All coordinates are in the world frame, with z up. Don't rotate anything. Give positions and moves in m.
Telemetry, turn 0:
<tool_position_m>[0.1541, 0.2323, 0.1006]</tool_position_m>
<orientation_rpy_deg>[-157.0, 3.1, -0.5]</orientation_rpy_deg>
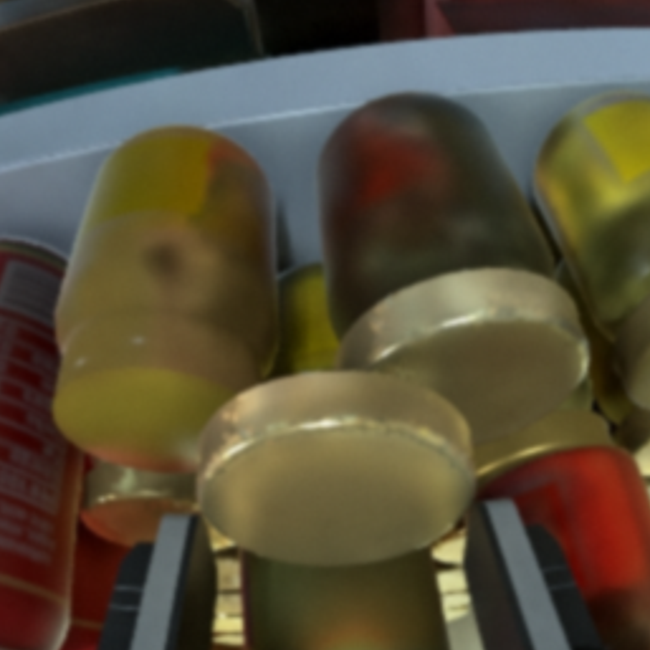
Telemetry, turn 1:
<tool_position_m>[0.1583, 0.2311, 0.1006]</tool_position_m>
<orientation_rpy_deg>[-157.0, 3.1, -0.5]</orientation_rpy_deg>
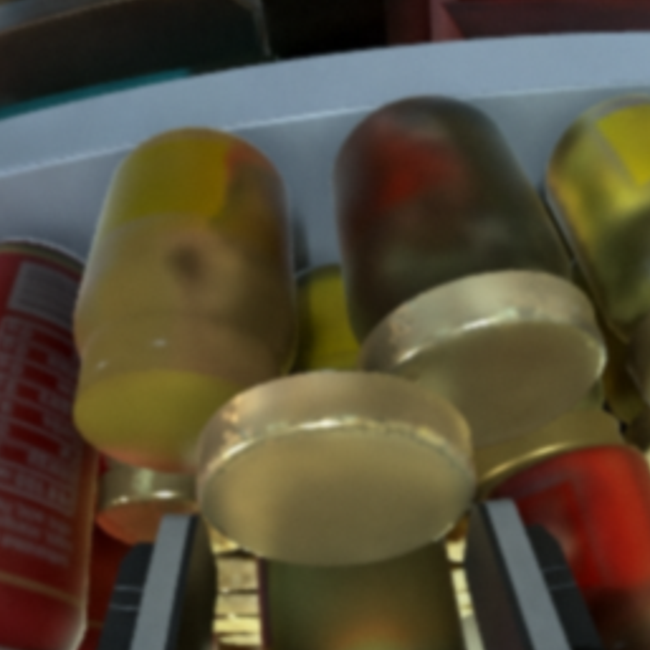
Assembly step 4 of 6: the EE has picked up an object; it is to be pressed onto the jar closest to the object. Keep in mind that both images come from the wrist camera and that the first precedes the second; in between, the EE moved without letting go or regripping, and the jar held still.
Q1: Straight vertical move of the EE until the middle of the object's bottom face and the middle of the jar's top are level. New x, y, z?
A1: [0.1583, 0.2311, 0.0903]
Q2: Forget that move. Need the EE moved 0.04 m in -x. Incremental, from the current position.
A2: [-0.0400, 0.0000, 0.0000]
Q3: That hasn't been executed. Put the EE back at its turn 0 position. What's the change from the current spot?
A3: [-0.0042, 0.0012, 0.0000]
